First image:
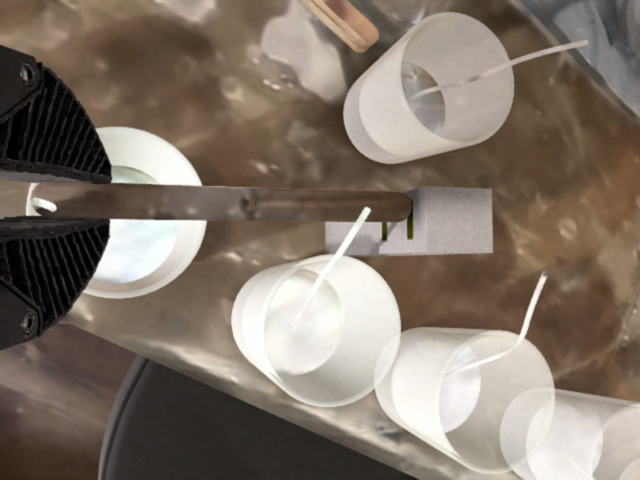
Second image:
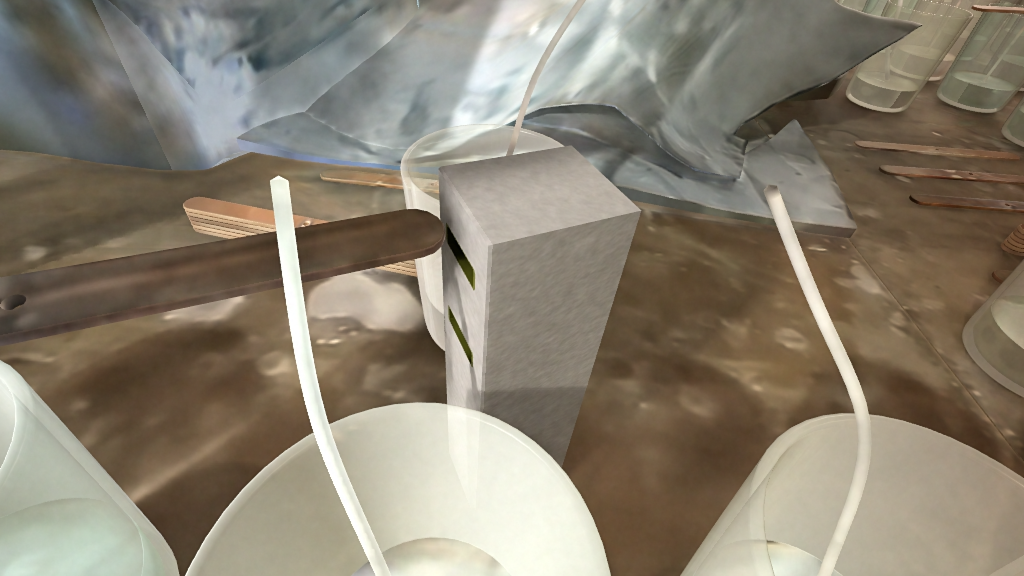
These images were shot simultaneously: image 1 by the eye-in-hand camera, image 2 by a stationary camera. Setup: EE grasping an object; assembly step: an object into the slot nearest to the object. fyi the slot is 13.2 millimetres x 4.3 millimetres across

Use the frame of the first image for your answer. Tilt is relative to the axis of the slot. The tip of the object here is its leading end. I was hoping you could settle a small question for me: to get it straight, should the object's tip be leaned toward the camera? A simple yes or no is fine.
Yes
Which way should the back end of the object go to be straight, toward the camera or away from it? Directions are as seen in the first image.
Away from the camera, by 2°.
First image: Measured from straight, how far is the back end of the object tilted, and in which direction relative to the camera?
2°, toward the camera
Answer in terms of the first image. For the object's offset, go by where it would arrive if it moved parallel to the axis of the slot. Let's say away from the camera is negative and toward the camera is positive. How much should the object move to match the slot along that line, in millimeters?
-3.2 mm
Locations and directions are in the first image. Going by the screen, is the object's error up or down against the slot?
The error is up on the screen.
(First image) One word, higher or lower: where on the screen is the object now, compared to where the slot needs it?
higher
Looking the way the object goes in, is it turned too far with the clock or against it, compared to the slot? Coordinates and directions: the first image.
With it
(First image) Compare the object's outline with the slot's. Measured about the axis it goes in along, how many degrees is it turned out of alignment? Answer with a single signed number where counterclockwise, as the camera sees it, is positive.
-7 degrees
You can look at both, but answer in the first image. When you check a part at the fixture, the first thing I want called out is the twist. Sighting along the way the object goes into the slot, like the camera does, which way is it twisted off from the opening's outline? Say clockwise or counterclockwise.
clockwise
